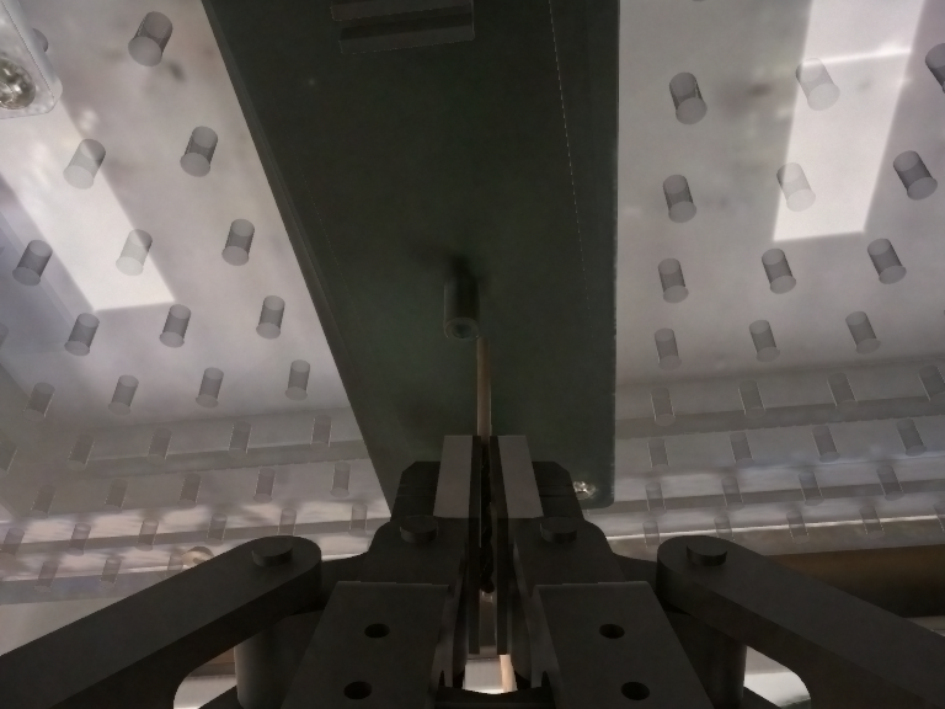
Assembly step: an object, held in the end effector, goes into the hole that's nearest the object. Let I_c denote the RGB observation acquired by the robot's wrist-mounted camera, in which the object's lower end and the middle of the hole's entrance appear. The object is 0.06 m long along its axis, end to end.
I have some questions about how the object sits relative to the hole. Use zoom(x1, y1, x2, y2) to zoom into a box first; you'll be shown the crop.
zoom(380, 220, 620, 460)
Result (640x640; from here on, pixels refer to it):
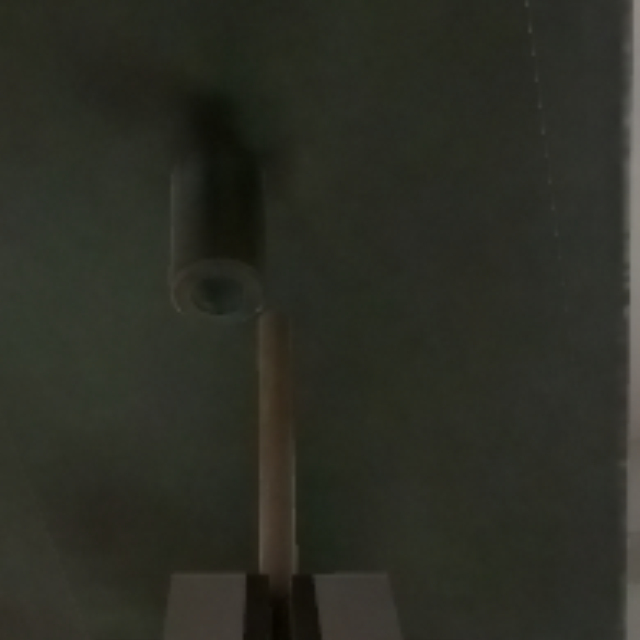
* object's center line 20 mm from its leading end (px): (277, 502)
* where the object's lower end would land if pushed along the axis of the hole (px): (273, 257)
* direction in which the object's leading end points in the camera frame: [0.00, -0.66, 0.75]
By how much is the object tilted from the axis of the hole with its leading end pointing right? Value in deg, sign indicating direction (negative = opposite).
0
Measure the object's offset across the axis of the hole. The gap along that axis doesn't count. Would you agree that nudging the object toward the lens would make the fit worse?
Yes
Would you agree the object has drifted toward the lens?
Yes
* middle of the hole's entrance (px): (218, 295)
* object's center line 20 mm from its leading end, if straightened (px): (278, 524)
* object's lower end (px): (274, 319)
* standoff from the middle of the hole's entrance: 6.8 mm
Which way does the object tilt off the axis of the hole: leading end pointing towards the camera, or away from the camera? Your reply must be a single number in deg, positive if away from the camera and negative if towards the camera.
7
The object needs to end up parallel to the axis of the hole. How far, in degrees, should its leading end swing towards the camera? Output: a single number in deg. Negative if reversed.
7
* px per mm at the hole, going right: 12.3
